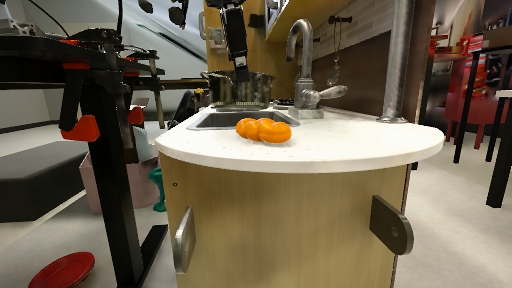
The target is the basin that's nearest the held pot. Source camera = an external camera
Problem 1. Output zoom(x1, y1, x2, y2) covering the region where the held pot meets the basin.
zoom(140, 0, 330, 190)
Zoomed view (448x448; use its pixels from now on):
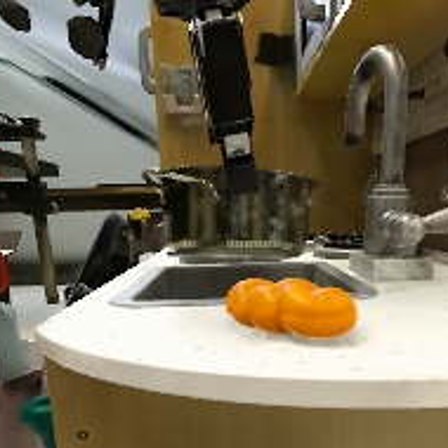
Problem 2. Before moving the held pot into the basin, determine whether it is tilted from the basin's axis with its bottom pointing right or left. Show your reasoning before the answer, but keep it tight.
Bottom at (235, 256)
30 mm back along its center line: (236, 220)
If it were straight, that would be at (233, 220)
The difference has a component of 2.7 px right
At about 1.21 px/mm, that's 2.7 / 1.21 = 2.2 mm
Its back end leans asin(2.2 / 30) = 4° that way, so its bottom points left
=> left
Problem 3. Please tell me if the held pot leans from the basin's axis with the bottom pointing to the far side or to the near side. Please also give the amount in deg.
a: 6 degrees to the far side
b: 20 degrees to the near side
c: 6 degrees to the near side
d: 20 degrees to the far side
c
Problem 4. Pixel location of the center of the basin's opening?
(243, 276)
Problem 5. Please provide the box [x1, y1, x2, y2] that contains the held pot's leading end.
[172, 253, 297, 259]
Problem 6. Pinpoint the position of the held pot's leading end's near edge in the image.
(235, 254)
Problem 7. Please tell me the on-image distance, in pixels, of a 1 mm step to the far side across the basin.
0.1
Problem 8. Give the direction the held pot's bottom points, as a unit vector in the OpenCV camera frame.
[-0.04, 0.99, 0.12]
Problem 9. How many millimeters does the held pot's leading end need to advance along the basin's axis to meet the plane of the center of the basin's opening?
19.4 mm
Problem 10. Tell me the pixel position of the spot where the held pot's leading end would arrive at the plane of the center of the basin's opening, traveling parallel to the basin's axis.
(236, 279)
